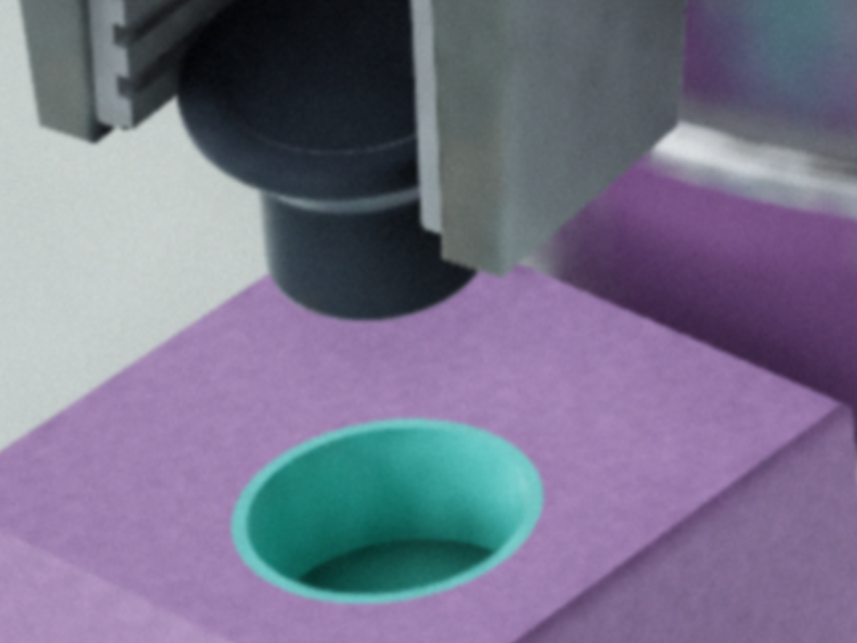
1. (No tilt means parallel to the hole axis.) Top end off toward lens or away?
toward
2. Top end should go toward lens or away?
away
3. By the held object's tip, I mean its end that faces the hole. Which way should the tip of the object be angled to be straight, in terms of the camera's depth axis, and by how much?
Toward the camera, 7°
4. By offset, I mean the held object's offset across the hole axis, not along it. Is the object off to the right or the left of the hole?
It's off to the right.
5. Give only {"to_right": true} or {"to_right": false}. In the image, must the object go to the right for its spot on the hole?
{"to_right": false}
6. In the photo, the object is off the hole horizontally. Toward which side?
The right side
